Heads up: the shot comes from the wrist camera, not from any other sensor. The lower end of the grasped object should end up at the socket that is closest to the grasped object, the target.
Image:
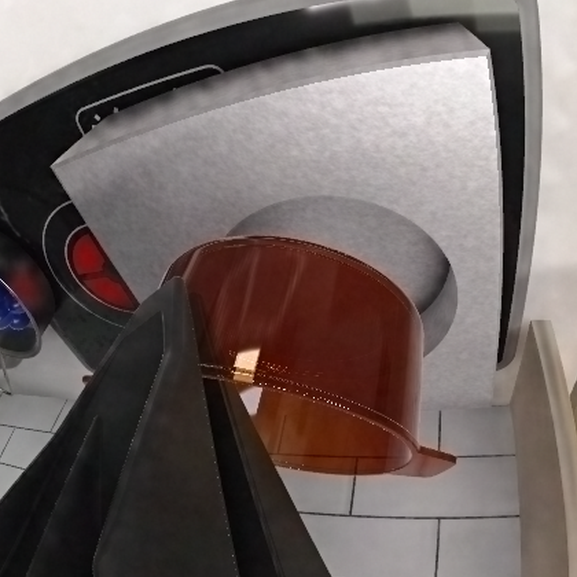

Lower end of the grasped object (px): (291,316)
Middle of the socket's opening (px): (331,305)
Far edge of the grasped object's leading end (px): (287,365)
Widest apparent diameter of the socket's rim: 249 px
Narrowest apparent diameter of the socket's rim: 181 px
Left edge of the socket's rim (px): (209,283)
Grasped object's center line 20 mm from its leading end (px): (277,376)
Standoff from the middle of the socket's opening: 14.6 mm
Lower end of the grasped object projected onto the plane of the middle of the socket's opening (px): (298,284)
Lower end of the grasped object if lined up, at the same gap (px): (326,337)
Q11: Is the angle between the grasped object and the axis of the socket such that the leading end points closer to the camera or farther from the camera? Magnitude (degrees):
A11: 14° closer
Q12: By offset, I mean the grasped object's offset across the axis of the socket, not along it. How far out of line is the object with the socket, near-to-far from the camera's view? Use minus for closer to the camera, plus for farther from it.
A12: -6.6 mm
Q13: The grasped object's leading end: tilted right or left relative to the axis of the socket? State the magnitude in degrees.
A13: 1° right
